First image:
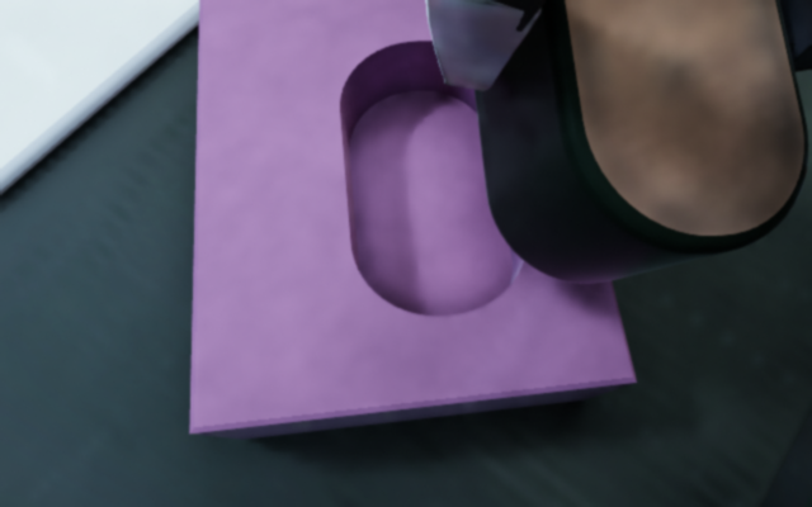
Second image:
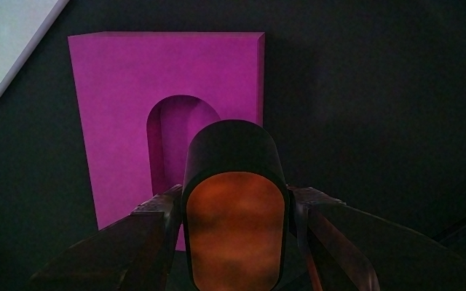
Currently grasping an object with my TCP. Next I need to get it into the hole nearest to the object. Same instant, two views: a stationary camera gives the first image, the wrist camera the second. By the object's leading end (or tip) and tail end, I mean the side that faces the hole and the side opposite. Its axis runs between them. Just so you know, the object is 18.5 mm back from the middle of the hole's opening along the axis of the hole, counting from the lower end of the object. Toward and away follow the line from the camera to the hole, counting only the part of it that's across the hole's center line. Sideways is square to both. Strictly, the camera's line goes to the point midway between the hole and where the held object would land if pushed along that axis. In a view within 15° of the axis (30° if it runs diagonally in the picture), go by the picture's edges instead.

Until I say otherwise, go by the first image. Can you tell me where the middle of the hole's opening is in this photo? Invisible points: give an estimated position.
[429, 165]
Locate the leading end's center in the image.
[563, 110]
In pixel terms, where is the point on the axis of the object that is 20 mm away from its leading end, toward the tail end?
[620, 57]
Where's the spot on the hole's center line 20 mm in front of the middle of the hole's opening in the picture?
[431, 114]
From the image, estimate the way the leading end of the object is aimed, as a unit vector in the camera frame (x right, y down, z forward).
[-0.19, 0.18, 0.97]
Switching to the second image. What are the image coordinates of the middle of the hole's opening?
[186, 164]
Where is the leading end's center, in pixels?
[232, 187]
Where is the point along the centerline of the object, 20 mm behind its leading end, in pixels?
[234, 219]
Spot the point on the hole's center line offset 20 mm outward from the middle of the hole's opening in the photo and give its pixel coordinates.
[174, 182]
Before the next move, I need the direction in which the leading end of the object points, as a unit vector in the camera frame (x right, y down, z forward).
[-0.04, -0.52, 0.85]
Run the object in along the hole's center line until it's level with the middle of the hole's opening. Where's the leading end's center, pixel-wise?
[238, 169]
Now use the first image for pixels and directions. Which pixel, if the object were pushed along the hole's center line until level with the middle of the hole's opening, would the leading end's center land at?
[543, 158]
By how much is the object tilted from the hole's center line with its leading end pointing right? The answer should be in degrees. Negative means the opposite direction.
-14
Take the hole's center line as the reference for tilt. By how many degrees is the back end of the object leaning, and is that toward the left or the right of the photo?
14°, toward the right.
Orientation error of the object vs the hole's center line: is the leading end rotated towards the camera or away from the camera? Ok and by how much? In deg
6° away
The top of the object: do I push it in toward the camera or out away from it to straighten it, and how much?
Out away from the camera, 6 degrees
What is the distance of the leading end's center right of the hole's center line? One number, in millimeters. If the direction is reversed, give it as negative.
24.7
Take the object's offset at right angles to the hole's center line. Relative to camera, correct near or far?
Near
